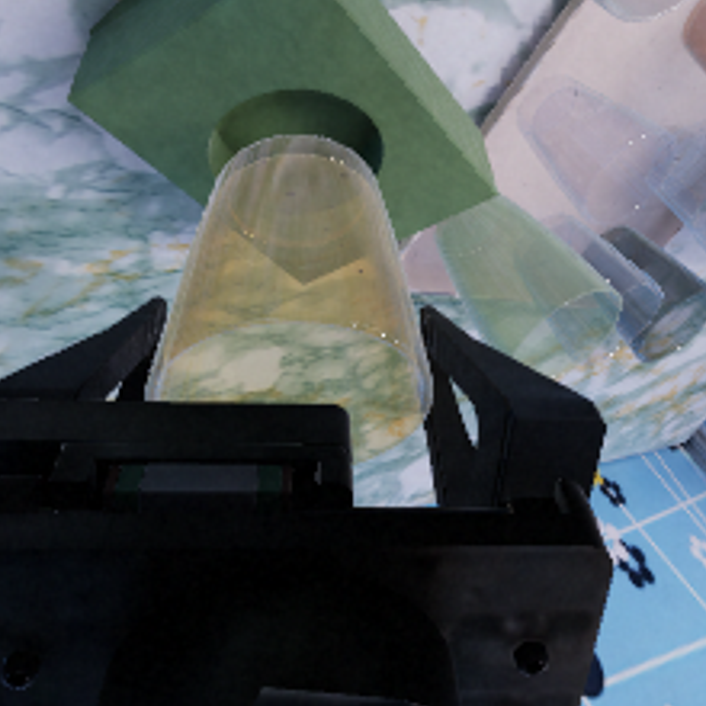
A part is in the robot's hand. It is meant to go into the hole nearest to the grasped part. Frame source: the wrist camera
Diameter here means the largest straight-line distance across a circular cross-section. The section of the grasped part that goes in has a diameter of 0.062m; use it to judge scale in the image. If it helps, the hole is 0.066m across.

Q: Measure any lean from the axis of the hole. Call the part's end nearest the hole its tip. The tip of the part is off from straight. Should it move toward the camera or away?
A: toward
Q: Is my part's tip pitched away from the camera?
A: Yes.
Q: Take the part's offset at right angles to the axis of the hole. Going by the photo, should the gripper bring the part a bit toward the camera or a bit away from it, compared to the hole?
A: A bit away from the camera, 7 mm.
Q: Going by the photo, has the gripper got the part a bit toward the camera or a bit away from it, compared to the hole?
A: A bit toward the camera, 7 mm.
